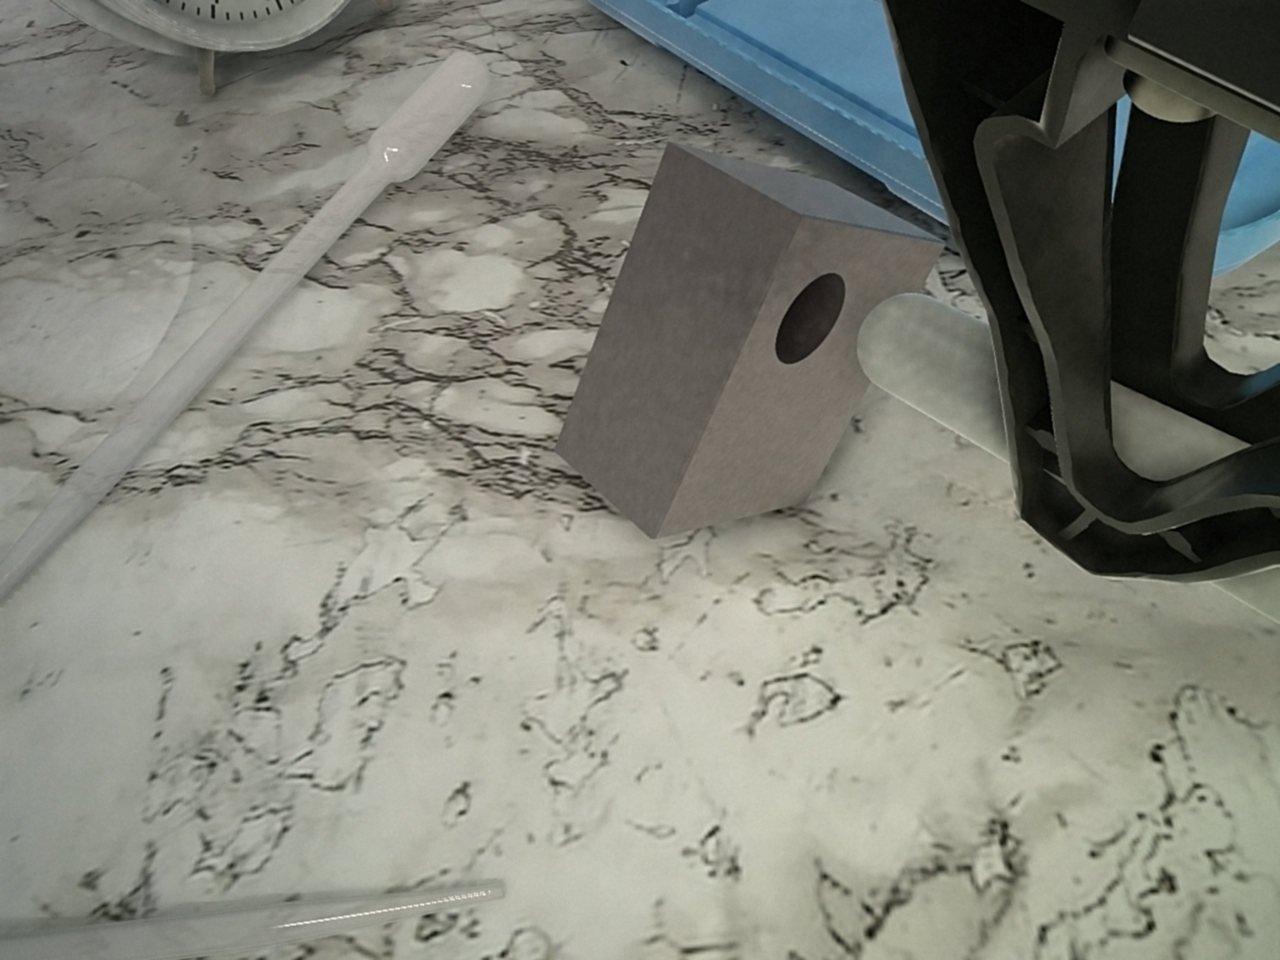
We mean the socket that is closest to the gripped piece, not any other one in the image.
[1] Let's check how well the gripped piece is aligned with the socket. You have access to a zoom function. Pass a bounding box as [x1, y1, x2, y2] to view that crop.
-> [730, 0, 1270, 540]
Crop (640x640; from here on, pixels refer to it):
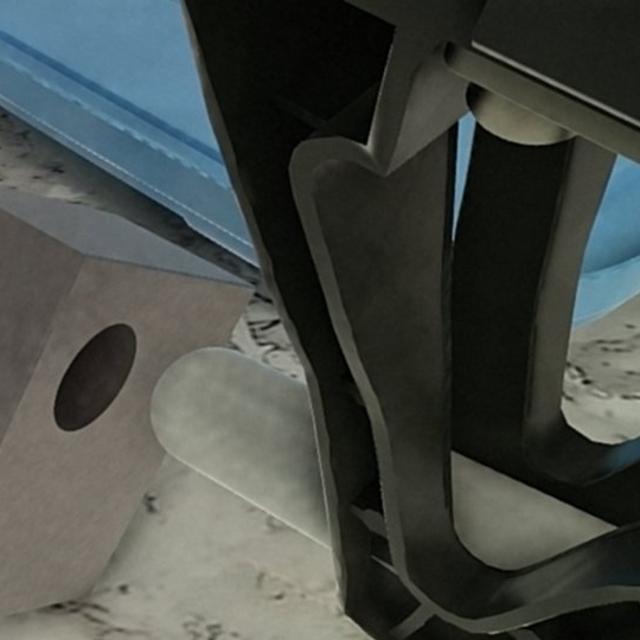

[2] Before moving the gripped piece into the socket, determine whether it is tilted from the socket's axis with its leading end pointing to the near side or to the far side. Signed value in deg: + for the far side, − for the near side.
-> 1

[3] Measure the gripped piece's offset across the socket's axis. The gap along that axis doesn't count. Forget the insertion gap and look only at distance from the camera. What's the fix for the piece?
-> Move it away from the camera.

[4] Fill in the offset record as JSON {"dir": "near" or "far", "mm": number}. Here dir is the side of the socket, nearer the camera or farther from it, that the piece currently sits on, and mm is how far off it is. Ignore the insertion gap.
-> {"dir": "near", "mm": 2}

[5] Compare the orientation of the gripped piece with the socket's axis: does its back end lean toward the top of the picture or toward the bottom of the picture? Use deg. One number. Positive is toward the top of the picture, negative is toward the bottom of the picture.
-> 3

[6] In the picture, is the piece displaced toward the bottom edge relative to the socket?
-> No
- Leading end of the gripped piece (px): (164, 383)
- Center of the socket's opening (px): (95, 379)
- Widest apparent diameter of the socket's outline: 124 px
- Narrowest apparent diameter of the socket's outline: 57 px
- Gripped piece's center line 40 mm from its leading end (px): (494, 556)
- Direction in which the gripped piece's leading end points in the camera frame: [-0.67, -0.52, 0.54]
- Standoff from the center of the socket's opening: 9 mm
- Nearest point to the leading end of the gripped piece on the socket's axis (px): (151, 414)
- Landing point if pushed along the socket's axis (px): (106, 348)
